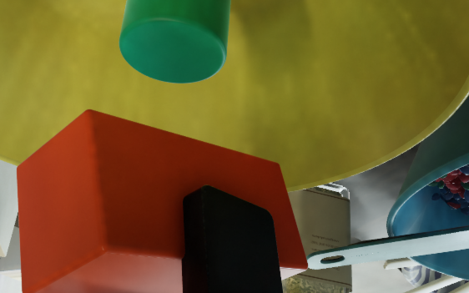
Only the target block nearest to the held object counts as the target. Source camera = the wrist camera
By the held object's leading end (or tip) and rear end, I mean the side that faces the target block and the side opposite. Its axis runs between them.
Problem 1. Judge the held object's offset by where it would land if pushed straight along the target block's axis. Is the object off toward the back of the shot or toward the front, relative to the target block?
Toward the back
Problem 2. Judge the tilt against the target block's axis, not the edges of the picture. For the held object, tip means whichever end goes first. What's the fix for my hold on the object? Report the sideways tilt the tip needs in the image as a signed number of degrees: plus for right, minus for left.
16°
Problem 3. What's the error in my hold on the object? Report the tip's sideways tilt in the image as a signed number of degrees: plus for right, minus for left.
-16°
